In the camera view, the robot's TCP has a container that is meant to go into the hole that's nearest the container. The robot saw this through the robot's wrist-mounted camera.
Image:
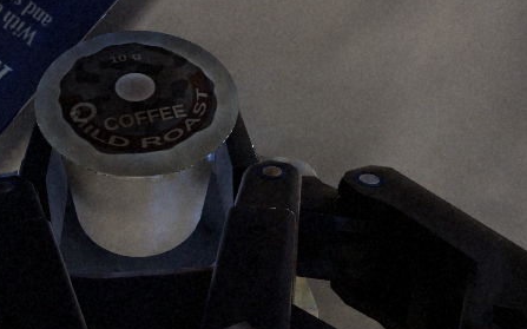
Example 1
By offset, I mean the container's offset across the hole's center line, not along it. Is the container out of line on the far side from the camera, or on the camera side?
On the camera side, 1.1 mm.
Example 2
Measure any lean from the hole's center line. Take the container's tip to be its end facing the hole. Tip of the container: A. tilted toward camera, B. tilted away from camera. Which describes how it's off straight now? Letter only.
A
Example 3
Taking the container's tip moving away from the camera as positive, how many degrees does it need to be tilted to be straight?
1.7°
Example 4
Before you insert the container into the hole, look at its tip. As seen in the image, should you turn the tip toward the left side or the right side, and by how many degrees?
The left side, 3.7 degrees
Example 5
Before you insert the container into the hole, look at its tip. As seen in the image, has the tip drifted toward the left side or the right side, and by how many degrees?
The right side, 3.7 degrees
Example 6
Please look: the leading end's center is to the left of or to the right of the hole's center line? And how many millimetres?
left, 5.9 mm
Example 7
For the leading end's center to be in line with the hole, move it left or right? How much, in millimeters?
right, 5.9 mm
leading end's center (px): [139, 204]
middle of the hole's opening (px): [158, 210]
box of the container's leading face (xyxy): [76, 155, 202, 258]
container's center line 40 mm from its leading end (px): [137, 111]
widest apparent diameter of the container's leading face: 126 px
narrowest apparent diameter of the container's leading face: 103 px
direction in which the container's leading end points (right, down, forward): [0.00, 0.66, 0.75]
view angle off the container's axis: 35.9 degrees
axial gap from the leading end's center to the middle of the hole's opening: 3.9 mm
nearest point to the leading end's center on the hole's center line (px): [159, 203]
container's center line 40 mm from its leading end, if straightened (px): [146, 115]
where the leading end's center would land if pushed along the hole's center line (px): [138, 211]
